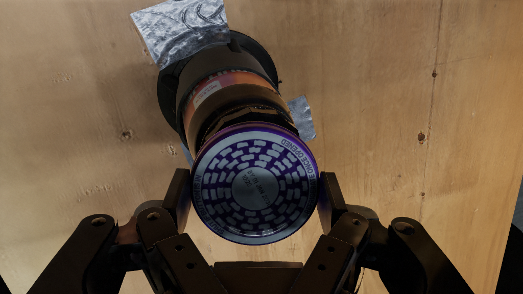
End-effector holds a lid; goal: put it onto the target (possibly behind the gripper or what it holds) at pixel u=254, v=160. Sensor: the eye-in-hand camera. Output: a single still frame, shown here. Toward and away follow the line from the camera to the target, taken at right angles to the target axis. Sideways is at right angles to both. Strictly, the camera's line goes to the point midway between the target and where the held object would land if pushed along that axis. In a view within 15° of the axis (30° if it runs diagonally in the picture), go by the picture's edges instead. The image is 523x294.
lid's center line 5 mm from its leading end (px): (255, 187)
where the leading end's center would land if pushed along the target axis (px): (245, 161)
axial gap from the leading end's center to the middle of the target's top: 24 mm
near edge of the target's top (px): (234, 117)

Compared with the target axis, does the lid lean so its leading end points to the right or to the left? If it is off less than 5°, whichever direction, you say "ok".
right

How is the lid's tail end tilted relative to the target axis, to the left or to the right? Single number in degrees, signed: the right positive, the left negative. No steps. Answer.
-9

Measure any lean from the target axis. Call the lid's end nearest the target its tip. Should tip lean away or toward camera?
toward
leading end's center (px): (255, 182)
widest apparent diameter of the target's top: 103 px
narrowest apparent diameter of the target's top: 88 px
